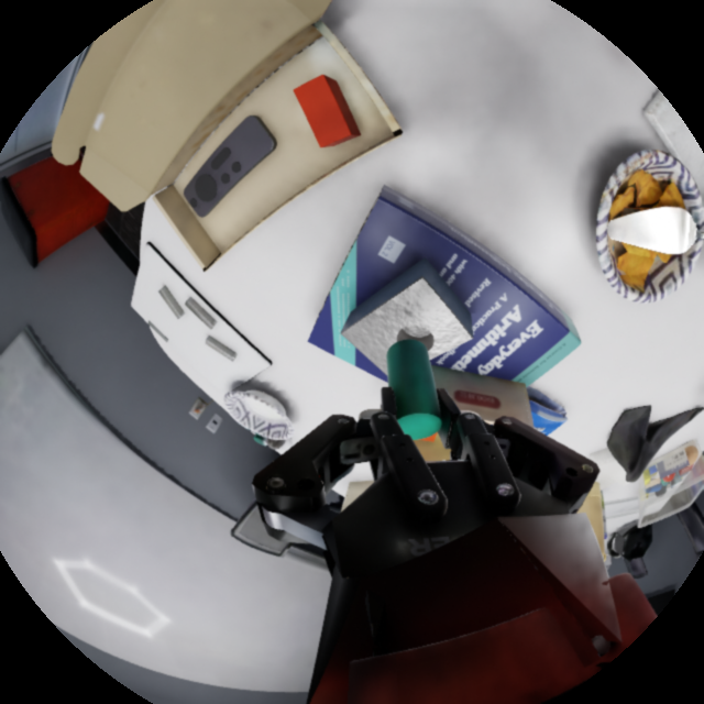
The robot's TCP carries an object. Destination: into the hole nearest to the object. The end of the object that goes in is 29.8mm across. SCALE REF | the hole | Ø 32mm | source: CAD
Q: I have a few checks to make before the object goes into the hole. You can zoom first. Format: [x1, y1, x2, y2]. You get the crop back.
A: [300, 230, 530, 460]
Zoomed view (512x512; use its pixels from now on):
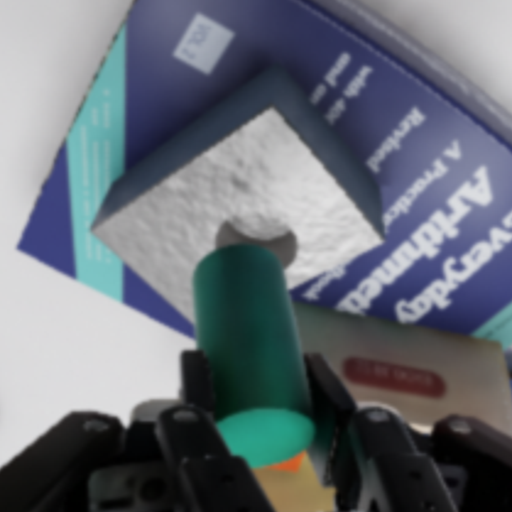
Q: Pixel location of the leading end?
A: (238,277)
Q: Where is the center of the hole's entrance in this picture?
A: (256,245)
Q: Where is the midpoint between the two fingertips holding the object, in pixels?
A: (248,381)
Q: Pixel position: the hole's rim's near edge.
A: (261,212)
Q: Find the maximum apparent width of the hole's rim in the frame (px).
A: 84 px
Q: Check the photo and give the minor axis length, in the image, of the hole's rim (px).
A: 64 px
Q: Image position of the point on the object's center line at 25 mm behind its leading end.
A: (246,337)
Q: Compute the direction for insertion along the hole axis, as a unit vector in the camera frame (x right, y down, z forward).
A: [0.26, -0.67, 0.70]
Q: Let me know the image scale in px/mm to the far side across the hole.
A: 2.0
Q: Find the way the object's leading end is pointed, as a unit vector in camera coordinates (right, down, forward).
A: [0.04, -0.68, 0.73]
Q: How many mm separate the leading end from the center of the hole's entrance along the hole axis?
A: 37.3 mm
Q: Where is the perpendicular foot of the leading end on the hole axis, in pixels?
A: (245,316)
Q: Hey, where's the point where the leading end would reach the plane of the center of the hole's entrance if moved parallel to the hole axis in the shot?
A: (250,208)
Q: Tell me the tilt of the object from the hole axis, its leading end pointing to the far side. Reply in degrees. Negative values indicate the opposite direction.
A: 0
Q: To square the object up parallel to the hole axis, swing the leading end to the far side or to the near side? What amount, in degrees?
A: 0 degrees
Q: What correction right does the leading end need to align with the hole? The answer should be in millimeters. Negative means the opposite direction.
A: 4.4
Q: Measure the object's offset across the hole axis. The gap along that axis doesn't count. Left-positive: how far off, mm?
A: 4.4 mm
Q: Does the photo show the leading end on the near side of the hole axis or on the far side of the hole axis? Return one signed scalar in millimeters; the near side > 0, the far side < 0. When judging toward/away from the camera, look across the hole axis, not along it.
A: 16.8
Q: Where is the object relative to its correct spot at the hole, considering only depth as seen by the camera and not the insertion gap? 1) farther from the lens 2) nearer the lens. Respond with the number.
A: 2
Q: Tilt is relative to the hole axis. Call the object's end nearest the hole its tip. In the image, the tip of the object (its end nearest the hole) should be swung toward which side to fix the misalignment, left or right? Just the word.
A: right
